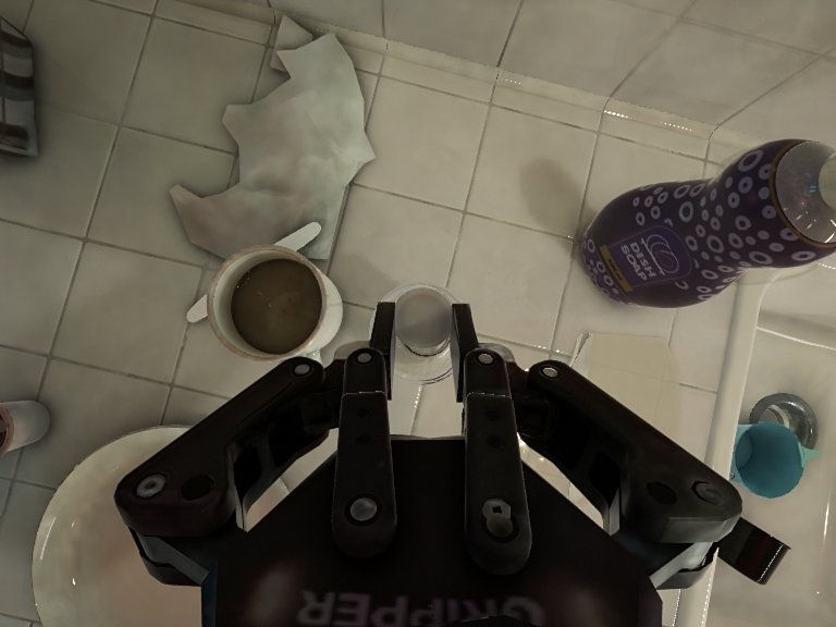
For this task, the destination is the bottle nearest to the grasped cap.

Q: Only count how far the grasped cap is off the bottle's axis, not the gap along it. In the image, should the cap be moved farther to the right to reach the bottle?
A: Yes
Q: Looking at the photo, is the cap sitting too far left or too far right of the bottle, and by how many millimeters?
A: Too far left, 4 mm
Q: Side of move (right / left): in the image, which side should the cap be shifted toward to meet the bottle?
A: Right
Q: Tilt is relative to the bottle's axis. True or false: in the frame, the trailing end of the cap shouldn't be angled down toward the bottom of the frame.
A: True
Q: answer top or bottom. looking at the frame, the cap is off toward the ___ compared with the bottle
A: top
